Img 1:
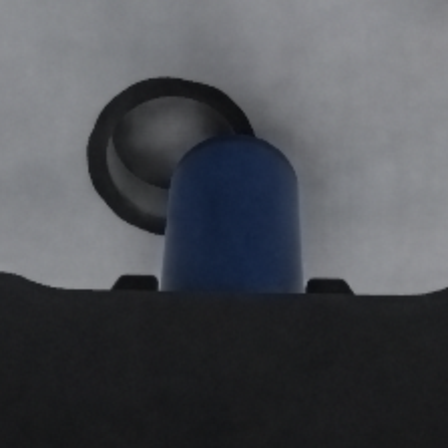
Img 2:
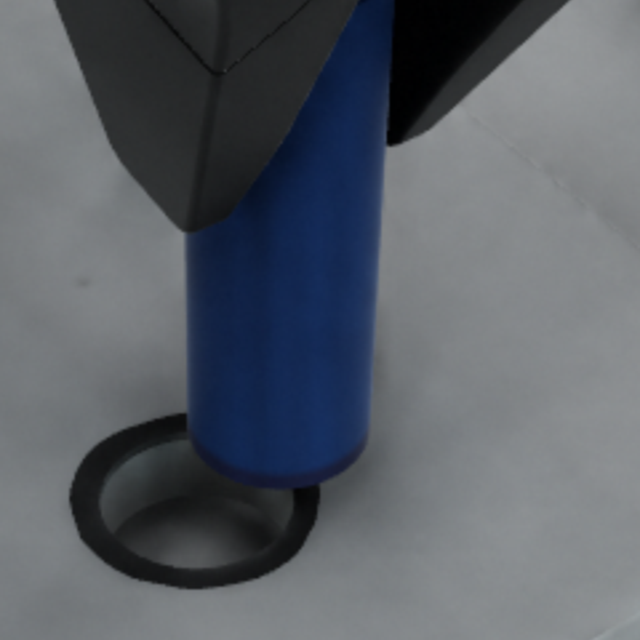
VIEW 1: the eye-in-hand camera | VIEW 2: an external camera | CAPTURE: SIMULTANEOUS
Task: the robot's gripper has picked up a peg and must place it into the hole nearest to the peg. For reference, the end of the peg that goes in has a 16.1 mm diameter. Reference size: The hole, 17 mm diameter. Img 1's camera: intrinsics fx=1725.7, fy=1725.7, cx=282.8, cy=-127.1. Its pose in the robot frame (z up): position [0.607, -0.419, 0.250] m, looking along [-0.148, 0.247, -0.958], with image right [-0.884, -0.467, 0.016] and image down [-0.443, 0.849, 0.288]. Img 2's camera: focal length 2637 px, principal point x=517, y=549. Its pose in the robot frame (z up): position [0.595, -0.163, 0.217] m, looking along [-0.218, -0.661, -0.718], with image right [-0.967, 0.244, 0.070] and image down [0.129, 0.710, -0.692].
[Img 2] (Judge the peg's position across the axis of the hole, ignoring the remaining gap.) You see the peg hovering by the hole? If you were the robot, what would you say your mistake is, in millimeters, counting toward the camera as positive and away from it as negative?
-3.3 mm

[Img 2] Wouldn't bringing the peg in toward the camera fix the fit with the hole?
Yes

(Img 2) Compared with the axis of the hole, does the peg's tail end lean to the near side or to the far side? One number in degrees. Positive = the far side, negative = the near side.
-1
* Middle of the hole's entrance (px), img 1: x=174, y=158
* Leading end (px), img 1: x=234, y=190
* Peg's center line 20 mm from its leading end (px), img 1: x=232, y=274
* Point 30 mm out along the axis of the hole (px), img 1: x=161, y=279
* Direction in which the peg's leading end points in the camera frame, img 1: [-0.02, -0.30, 0.95]
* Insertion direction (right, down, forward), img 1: [-0.02, -0.29, 0.96]
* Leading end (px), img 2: x=278, y=428
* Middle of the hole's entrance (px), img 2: x=197, y=498
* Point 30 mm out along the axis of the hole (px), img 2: x=190, y=234
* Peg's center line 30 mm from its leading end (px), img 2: x=283, y=159
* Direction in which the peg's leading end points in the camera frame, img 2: [-0.08, 0.68, 0.72]
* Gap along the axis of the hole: 5.3 mm
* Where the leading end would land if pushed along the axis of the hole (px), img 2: x=278, y=472
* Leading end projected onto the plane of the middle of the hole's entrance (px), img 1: x=234, y=170
